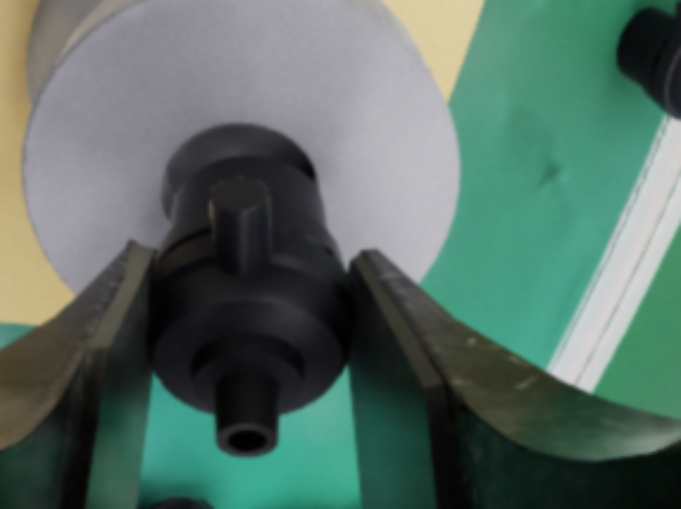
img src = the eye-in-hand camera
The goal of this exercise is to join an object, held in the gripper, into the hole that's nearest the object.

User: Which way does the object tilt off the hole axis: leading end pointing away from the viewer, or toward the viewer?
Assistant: toward

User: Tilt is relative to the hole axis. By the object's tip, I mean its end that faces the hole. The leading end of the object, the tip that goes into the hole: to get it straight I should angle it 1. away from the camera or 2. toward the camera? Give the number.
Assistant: 1

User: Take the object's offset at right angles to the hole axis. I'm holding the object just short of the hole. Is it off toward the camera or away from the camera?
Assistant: It's off away from the camera.

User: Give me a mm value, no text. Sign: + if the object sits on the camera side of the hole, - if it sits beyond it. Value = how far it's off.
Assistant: -2
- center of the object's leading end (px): [248, 216]
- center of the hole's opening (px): [239, 194]
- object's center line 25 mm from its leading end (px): [248, 314]
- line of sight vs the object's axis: 41 degrees
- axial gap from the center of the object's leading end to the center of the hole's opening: 5 mm
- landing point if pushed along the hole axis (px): [248, 203]
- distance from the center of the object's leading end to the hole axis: 3 mm
